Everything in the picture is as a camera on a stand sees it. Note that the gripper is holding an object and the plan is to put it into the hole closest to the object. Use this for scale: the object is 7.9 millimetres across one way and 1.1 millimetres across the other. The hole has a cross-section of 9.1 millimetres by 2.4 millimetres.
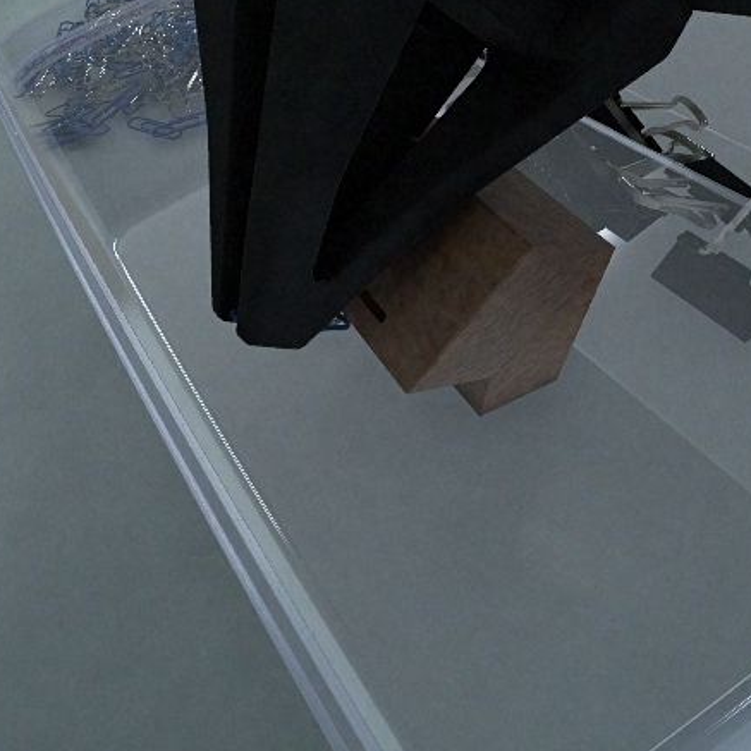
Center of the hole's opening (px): [371, 304]
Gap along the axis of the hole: 4.3 mm
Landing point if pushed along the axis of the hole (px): [359, 317]
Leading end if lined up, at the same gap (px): [356, 305]
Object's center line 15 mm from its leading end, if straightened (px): [288, 323]
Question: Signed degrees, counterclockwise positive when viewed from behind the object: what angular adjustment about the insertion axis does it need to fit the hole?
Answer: -14
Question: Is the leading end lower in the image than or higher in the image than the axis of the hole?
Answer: Lower
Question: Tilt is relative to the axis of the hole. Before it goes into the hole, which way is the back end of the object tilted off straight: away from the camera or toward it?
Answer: The back end is tilted 2° toward the camera.
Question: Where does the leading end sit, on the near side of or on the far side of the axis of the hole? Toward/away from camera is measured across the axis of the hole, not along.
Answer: Far side
